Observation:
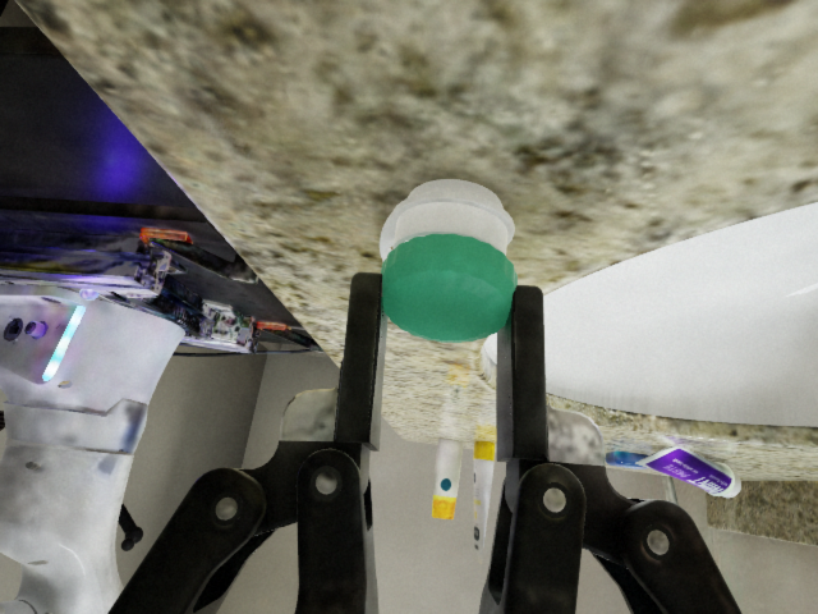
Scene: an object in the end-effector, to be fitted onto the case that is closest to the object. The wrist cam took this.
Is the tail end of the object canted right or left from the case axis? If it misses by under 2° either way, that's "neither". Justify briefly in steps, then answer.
Leading end at (448, 279)
10 mm back along its center line: (444, 314)
If it were straight, that would be at (443, 319)
The difference has a component of 0.5 px right
At about 4.42 px/mm, that's 0.5 / 4.42 = 0.1 mm
Its tail end leans asin(0.1 / 10) = 1° that way, so its leading end points left
Final answer: neither
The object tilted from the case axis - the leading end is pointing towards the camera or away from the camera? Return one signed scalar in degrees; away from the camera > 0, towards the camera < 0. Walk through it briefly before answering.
If it were straight, the object would be seen about 68° from end-on
It's seen about 52° from end-on
Its tail end leans 68 - 52 = 16° towards the camera, so its leading end points away from the camera
Final answer: +16
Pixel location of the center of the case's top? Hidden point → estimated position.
(448, 258)
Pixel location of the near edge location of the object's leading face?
(454, 232)
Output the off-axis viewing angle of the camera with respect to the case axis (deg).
66
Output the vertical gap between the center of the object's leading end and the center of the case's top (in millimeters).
5.3
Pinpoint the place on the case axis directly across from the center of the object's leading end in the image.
(445, 278)
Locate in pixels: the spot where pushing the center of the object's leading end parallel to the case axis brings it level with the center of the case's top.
(451, 258)
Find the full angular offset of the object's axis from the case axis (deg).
15
